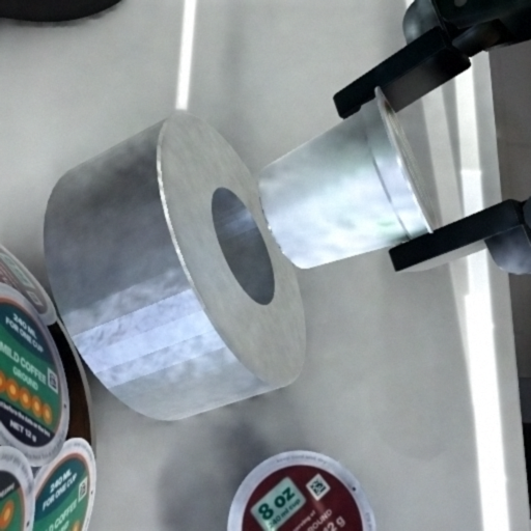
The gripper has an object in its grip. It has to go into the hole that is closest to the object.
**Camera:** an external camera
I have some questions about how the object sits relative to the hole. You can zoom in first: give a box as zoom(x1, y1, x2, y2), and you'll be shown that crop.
zoom(120, 140, 450, 470)
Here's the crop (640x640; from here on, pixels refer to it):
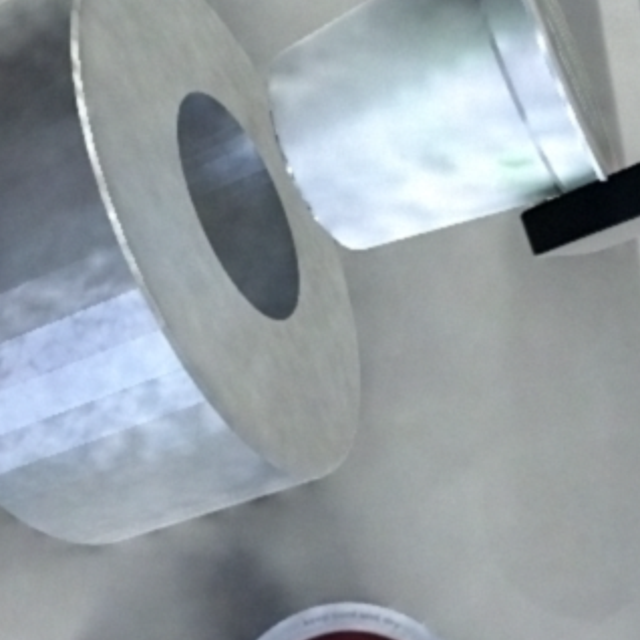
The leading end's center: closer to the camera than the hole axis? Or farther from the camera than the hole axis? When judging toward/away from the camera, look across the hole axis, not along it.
farther
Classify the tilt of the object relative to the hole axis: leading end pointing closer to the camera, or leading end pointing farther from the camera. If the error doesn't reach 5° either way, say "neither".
neither
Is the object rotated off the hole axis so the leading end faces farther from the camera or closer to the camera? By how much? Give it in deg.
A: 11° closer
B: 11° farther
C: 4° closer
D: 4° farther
D
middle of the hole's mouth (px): [242, 204]
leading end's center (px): [314, 154]
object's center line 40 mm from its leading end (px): [537, 59]
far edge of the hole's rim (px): [276, 189]
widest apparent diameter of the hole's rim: 246 px
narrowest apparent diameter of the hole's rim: 83 px
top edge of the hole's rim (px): [194, 91]
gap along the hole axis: 13 mm
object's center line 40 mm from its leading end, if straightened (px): [538, 59]
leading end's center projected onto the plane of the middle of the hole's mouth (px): [246, 183]
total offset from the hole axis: 7 mm
